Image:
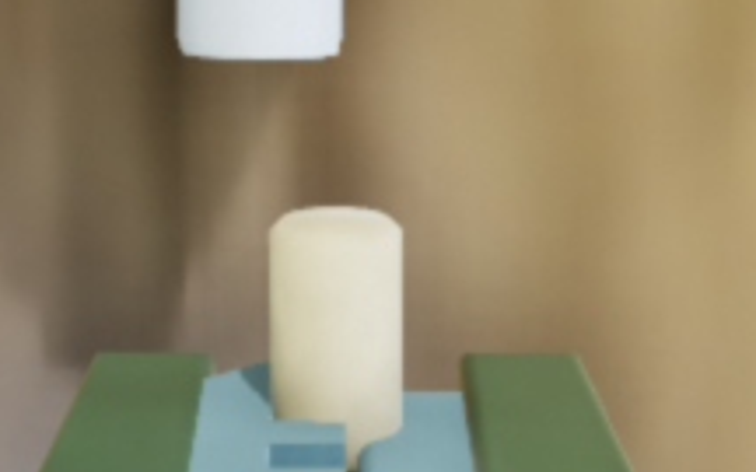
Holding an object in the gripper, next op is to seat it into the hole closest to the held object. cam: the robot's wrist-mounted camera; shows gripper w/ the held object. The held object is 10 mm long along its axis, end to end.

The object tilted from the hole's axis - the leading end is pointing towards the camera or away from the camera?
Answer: Towards
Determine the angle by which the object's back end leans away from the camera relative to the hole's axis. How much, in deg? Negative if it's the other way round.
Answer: 6
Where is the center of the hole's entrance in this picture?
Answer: [259, 52]
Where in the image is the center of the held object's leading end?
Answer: [335, 220]
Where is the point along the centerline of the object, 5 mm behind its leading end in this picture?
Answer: [336, 399]
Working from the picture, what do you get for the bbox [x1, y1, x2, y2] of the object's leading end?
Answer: [268, 204, 401, 237]
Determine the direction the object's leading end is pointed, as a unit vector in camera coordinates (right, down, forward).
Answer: [0.00, -0.91, -0.41]
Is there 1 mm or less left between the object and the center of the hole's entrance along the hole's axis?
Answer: No
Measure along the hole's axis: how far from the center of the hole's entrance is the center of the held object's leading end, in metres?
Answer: 0.0043 m
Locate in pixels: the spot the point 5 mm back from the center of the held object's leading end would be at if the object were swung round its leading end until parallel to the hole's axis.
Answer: [335, 404]
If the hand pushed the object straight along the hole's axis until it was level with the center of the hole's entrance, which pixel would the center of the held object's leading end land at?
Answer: [334, 54]
